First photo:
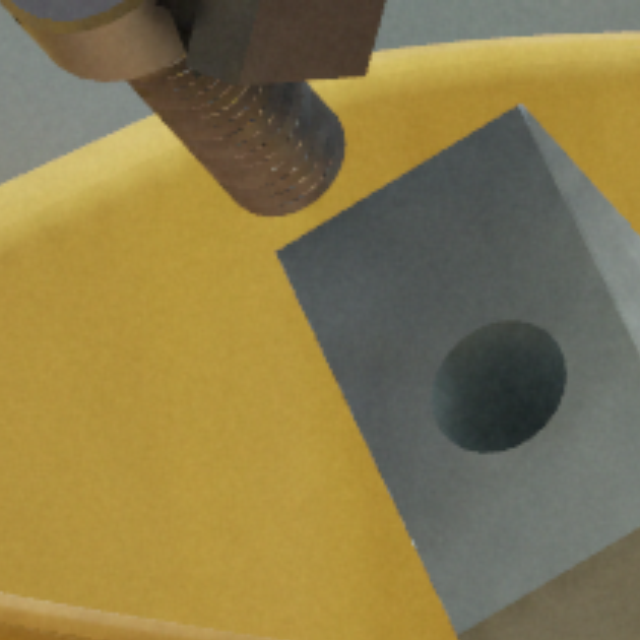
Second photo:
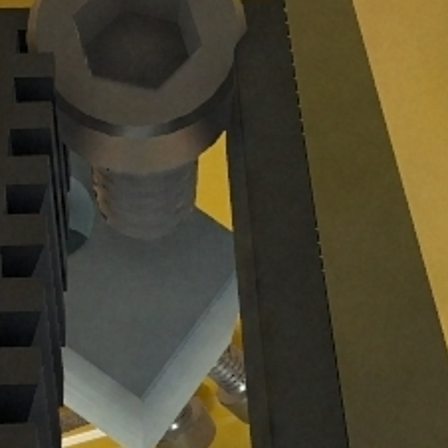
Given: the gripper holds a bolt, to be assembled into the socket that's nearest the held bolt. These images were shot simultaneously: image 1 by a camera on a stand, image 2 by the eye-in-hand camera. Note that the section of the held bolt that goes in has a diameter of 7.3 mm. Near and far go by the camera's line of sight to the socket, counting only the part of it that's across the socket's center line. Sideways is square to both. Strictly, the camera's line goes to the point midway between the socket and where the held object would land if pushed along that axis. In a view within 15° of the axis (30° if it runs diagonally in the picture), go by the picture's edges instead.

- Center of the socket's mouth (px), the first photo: (498,386)
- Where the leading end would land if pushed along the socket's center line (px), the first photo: (407,288)
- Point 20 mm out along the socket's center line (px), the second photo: (26,133)

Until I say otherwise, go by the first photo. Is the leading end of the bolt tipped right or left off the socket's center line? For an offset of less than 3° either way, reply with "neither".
neither
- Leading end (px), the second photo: (146,192)
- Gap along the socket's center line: 17.0 mm
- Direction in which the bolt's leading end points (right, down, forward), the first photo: [0.44, 0.38, 0.81]

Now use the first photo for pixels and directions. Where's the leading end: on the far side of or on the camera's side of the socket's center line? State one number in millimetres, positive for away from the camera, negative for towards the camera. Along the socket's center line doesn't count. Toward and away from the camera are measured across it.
9.2

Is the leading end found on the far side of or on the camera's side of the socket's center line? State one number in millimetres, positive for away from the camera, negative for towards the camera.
9.2
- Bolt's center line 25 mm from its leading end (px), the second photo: (138,58)
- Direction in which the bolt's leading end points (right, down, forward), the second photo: [-0.03, 0.27, 0.96]
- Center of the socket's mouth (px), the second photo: (46,215)
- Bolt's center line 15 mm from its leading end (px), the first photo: (182,42)
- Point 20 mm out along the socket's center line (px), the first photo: (358,237)
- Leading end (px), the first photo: (287,160)
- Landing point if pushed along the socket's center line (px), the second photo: (146,254)

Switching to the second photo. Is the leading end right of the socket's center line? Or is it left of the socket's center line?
Right
